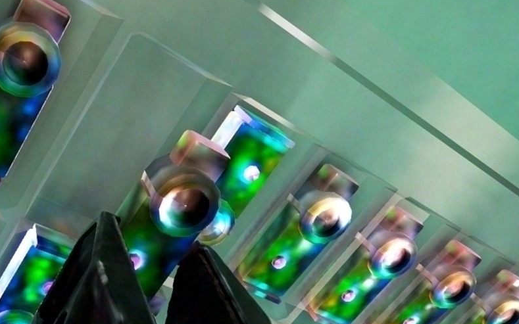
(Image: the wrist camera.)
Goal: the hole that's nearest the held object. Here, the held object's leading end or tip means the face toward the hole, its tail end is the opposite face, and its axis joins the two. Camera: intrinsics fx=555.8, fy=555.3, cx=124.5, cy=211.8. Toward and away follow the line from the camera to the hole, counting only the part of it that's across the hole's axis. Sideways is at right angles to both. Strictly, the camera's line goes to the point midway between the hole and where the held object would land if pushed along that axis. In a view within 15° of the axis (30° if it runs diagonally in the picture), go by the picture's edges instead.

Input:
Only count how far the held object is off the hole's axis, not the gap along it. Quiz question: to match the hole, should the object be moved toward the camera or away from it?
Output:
Toward it
